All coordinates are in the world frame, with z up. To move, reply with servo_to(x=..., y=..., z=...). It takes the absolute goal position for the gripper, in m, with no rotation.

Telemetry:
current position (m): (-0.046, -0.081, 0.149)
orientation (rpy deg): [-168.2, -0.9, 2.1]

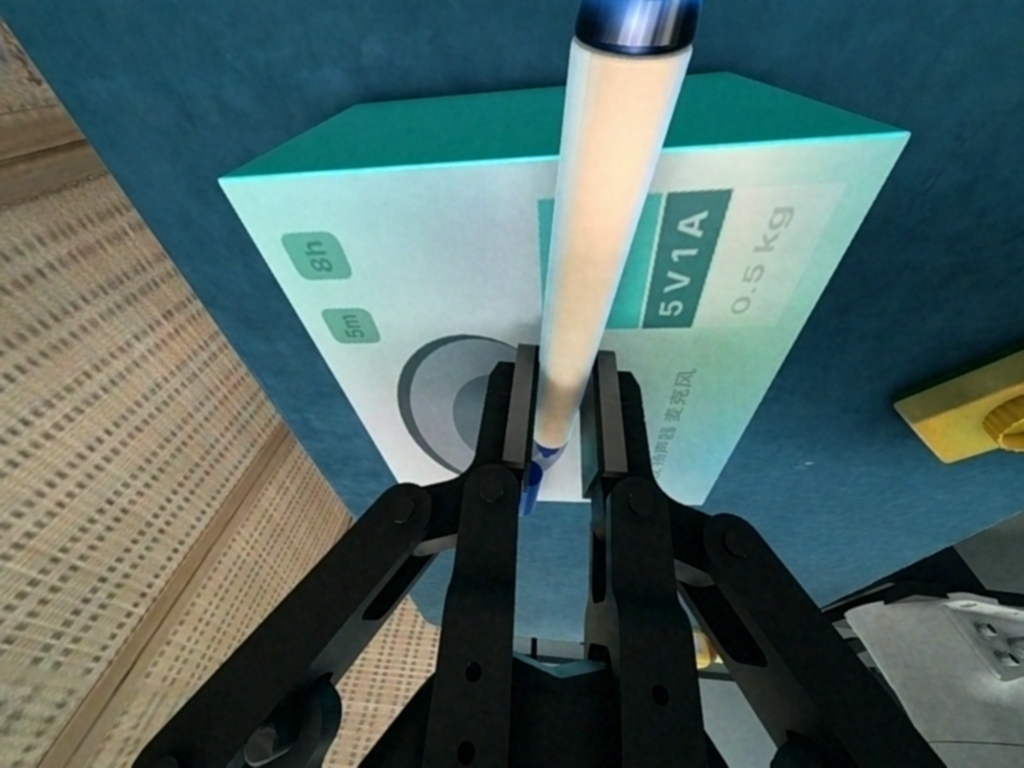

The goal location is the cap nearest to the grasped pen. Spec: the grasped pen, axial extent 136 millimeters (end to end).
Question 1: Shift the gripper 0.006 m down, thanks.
servo_to(x=-0.046, y=-0.081, z=0.143)

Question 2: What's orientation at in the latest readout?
[-168.2, -0.9, 2.1]
